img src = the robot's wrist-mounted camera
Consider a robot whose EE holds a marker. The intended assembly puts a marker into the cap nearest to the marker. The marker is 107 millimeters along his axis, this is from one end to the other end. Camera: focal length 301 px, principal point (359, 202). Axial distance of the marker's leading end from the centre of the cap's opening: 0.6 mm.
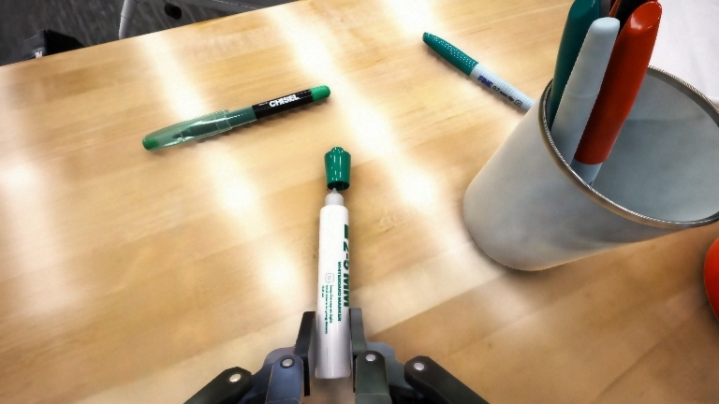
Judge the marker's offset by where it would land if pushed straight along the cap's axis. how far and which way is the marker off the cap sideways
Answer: 2.6 mm left
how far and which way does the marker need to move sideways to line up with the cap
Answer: 2.6 mm right
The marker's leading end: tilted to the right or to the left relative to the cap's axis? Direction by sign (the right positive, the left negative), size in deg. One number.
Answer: 1
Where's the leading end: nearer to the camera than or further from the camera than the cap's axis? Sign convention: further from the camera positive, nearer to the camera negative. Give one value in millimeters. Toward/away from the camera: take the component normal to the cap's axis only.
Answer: 1.5
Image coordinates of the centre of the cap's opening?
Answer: (338, 186)
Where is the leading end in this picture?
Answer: (334, 187)
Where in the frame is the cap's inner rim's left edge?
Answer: (327, 186)
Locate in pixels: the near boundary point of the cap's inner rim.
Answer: (338, 181)
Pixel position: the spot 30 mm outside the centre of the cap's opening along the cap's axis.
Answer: (339, 230)
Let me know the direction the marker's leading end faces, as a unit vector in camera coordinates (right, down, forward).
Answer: [-0.03, -0.92, 0.40]
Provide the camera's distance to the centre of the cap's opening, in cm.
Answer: 19.6 cm
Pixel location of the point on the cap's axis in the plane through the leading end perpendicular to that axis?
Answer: (338, 186)
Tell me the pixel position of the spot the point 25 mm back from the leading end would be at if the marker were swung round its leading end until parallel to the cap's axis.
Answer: (335, 224)
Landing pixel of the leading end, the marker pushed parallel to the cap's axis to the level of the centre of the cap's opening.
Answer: (334, 187)
